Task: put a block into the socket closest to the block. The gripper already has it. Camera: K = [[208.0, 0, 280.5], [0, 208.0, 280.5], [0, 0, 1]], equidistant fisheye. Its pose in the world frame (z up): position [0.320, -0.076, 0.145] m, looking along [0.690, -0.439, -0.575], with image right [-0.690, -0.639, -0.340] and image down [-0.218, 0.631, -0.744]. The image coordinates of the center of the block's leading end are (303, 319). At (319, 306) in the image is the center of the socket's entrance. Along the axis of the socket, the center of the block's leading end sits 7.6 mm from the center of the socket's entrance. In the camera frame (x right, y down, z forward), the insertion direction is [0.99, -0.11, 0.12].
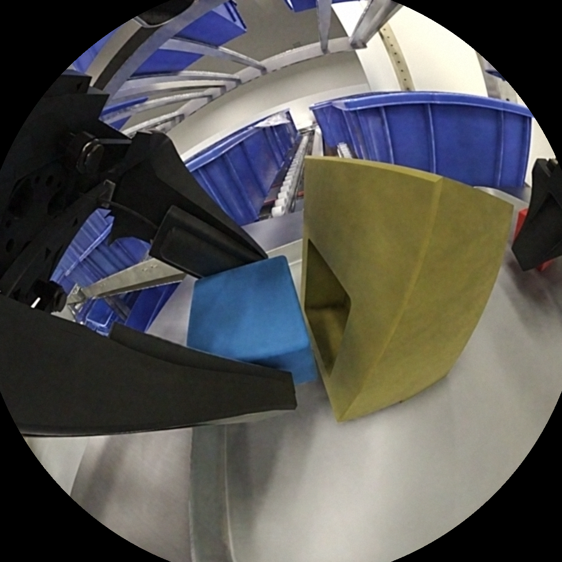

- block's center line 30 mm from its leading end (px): (227, 338)
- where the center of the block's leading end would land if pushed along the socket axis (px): (323, 316)
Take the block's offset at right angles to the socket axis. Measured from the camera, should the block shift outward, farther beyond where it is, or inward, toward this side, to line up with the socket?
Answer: Outward
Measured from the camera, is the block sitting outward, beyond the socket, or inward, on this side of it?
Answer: Inward
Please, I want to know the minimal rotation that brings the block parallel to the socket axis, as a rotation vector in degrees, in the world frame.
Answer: [10, -8, 2]
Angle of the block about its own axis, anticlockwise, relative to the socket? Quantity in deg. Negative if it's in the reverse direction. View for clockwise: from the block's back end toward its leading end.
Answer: -11
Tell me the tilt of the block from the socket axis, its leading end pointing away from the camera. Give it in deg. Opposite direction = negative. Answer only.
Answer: -11
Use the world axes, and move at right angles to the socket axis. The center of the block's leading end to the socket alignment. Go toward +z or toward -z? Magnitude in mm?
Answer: +z, 1.1 mm
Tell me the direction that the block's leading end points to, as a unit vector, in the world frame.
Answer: [-0.64, -0.76, -0.11]
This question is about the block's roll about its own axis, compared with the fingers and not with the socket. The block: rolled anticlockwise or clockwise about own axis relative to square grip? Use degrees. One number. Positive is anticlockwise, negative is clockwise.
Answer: -1
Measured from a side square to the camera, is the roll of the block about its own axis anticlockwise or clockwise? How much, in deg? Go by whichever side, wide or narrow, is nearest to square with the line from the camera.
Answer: anticlockwise, 32°
